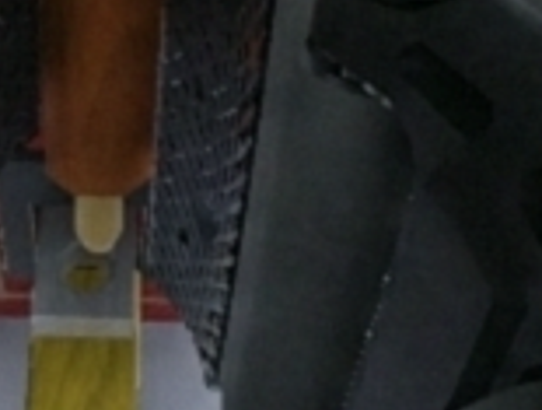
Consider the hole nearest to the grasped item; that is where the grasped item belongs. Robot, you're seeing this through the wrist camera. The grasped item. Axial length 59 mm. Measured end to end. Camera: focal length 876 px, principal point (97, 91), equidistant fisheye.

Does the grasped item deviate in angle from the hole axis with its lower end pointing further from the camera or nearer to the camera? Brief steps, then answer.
If it were straight, the grasped item would be seen about 30° from end-on
It's seen about 41° from end-on
Its tail end leans 41 - 30 = 11° further from the camera, so its lower end points nearer to the camera
Final answer: nearer
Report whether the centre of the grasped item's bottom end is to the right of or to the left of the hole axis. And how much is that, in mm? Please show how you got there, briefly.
Lower end at (98, 245), hole at (85, 267)
Gap along the axis ≈ 17.3 mm
Pushed straight in, it lands at (96, 300)
Its miss has a component of 11.9 px to the right
Scale that way ≈ 6.39 px/mm
Offset = 11.9 / 6.39 = 1.9 mm
Final answer: right, 1.9 mm
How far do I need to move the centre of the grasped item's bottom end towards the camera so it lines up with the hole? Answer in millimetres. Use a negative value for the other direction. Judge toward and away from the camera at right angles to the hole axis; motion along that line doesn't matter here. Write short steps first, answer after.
Lower end at (98, 245), hole at (85, 267)
Gap along the axis ≈ 17.3 mm
Pushed straight in, it lands at (96, 300)
Its miss has a component of 33.1 px nearer to the camera
Scale that way ≈ 5.63 px/mm
Offset = 33.1 / 5.63 = 5.9 mm
Final answer: -5.9
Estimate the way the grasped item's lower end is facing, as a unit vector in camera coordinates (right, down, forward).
[-0.01, 0.78, 0.62]
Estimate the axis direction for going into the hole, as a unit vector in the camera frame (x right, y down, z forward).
[-0.01, 0.64, 0.76]
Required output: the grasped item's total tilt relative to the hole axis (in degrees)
11°
